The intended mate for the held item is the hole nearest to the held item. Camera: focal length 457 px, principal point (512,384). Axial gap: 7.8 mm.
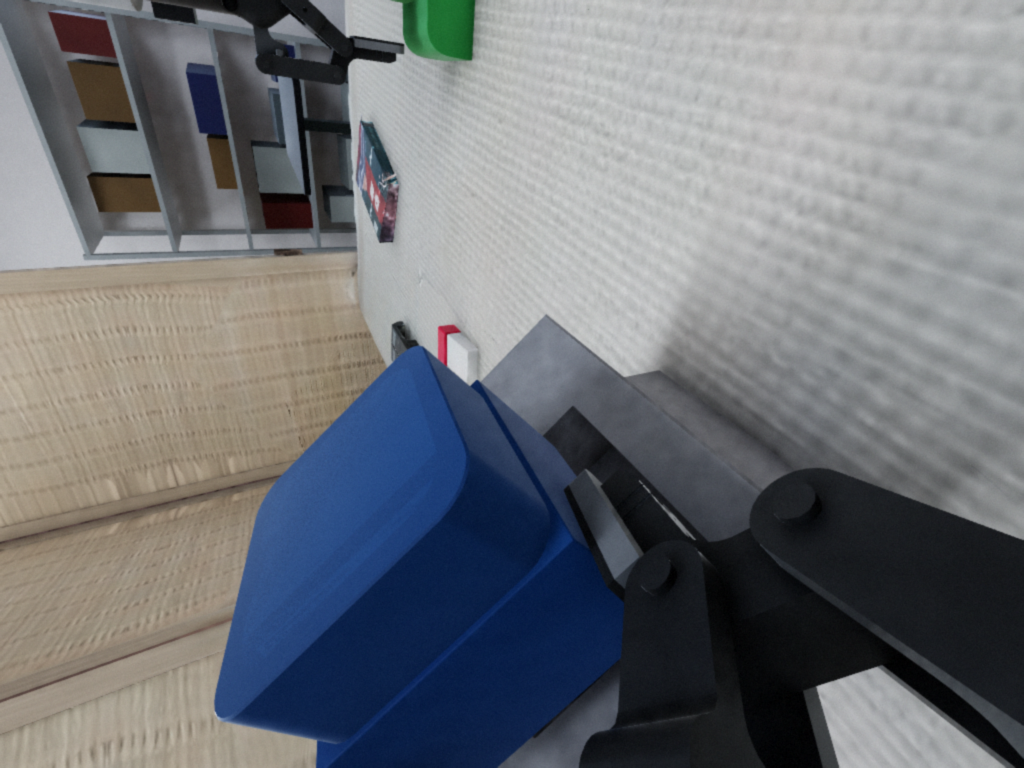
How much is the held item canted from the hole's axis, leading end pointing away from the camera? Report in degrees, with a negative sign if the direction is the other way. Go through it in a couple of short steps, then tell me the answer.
If it were straight, the held item would be seen about 34° from end-on
It's seen about 44° from end-on
Its rear end leans 44 - 34 = 10° away from the camera, so its leading end points towards the camera
Answer: -10

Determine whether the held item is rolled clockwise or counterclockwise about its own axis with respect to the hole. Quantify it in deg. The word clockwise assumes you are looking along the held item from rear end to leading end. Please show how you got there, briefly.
Across its leading end, its midline runs from (435,663) to (601,509)
Matched to the hole, that would run from (436,666) to (600,508)
So it's rolled about 1° clockwise
Answer: clockwise, 1 deg

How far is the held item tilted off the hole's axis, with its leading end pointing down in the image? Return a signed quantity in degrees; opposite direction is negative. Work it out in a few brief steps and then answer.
Leading end at (516,588)
50 mm back along its center line: (370,508)
If it were straight, that would be at (377,550)
The difference has a component of 35.3 px up in the image
At about 5.32 px/mm, that's 35.3 / 5.32 = 6.6 mm
Its rear end leans asin(6.6 / 50) = 8° that way, so its leading end points down in the image
Answer: 8

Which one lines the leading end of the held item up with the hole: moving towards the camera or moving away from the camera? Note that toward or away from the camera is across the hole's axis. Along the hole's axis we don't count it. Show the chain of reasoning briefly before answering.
Leading end at (516,588), hole at (556,546)
Gap along the axis ≈ 7.8 mm
Pushed straight in, it lands at (531,592)
Its miss has a component of 11.5 px away from the camera
Scale that way ≈ 3.06 px/mm
Offset = 11.5 / 3.06 = 3.8 mm
Answer: towards

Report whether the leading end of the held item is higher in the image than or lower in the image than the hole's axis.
lower

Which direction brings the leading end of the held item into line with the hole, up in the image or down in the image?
up

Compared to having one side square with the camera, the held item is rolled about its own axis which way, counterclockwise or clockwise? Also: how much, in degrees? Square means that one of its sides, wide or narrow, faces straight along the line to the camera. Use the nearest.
clockwise, 31 deg
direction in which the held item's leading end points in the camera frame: [0.63, 0.57, 0.53]
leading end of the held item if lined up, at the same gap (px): (543,540)
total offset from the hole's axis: 14.4 mm
